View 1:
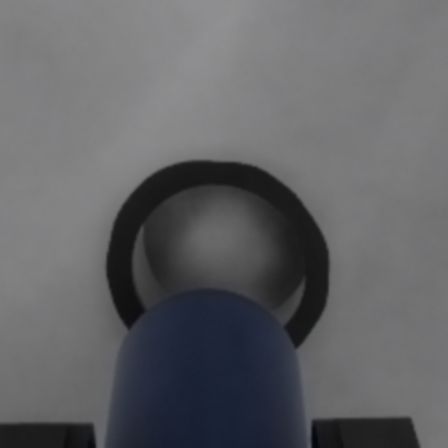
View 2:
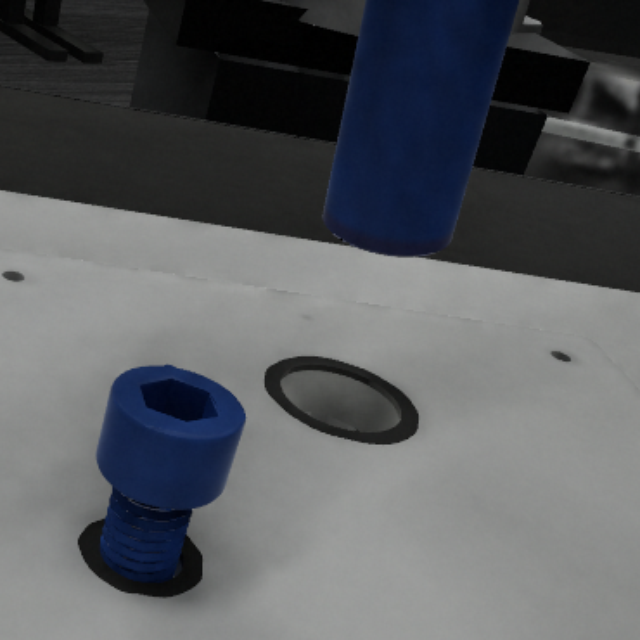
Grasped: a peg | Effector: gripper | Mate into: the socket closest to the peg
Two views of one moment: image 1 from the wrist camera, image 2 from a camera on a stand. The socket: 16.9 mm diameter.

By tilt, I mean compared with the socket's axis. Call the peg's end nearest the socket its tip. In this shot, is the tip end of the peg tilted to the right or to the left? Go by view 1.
It's tilted to the left.
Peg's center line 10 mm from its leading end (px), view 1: (206, 423)
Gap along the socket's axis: 24.7 mm
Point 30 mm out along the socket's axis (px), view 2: (414, 192)
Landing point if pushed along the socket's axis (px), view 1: (237, 271)
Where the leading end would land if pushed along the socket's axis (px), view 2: (327, 393)
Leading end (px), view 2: (385, 228)
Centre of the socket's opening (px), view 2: (340, 397)
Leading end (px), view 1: (207, 380)
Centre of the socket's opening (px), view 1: (218, 270)
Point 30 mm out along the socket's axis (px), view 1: (177, 406)
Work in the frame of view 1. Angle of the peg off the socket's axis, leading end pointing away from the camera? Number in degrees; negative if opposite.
6.4
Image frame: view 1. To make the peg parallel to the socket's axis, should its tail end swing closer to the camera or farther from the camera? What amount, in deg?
6.4° farther
